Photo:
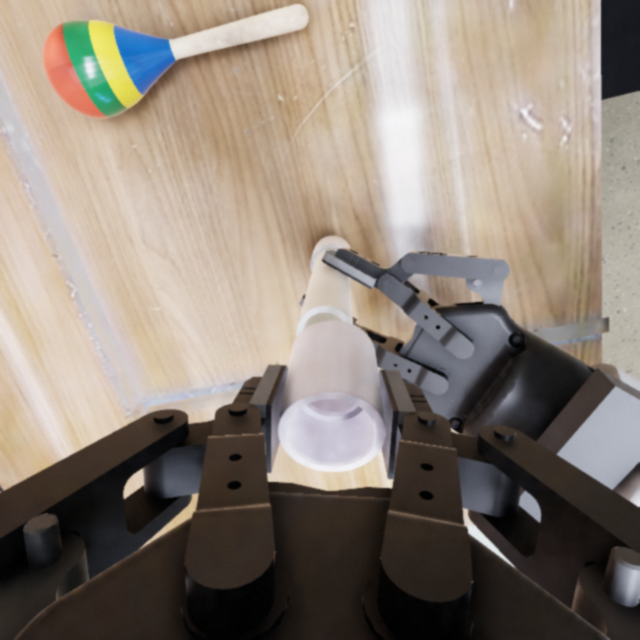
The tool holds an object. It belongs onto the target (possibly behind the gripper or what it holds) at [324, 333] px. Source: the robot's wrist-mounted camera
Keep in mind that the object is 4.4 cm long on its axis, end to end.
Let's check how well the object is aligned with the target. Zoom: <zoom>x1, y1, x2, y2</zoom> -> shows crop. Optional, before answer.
<zoom>250, 240, 450, 440</zoom>
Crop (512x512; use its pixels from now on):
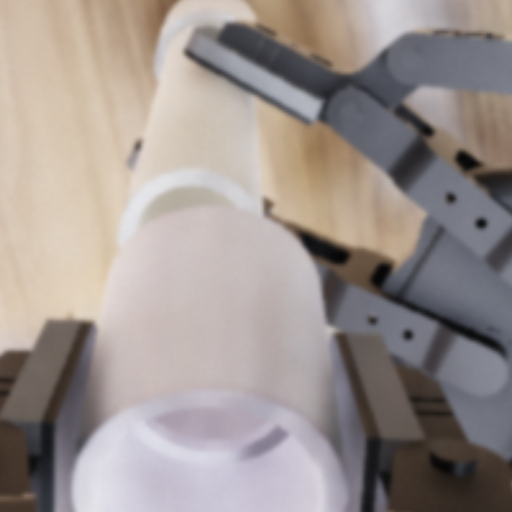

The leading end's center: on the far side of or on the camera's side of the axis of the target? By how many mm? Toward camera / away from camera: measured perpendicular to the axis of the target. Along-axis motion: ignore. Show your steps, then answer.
Leading end at [213, 297], target at [191, 240]
Gap along the axis ≈ 28.0 mm
Pushed straight on, it lands at [216, 232]
Its miss has a component of 9.8 px towards the camera
Scale that way ≈ 5.1 px/mm
Offset = 9.8 / 5.1 = 1.9 mm
So: camera's side, 1.9 mm

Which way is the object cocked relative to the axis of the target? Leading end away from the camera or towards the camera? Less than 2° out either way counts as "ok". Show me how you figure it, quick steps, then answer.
Leading end at [213, 297]
30 mm back along its center line: [210, 424]
If it were straight, that would be at [208, 394]
The difference has a component of 30.5 px away from the camera
At about 6.61 px/mm, that's 30.5 / 6.61 = 4.6 mm
Its back end leans asin(4.6 / 30) = 9° that way, so its leading end points towards the camera
So: towards

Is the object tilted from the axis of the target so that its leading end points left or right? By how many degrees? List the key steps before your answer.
Leading end at [213, 297]
30 mm back along its center line: [210, 424]
If it were straight, that would be at [208, 394]
The difference has a component of 4.0 px right
At about 7.57 px/mm, that's 4.0 / 7.57 = 0.5 mm
Its back end leans asin(0.5 / 30) = 1° that way, so its leading end points left
So: left, 1°

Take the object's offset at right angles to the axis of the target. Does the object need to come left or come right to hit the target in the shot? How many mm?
Left, 4.4 mm

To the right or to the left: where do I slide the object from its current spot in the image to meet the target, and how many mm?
To the left, 4.4 mm

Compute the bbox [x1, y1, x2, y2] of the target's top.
[118, 171, 264, 305]

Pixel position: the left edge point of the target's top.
[117, 234]

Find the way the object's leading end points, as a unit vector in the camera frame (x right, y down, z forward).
[0.04, -0.49, 0.87]
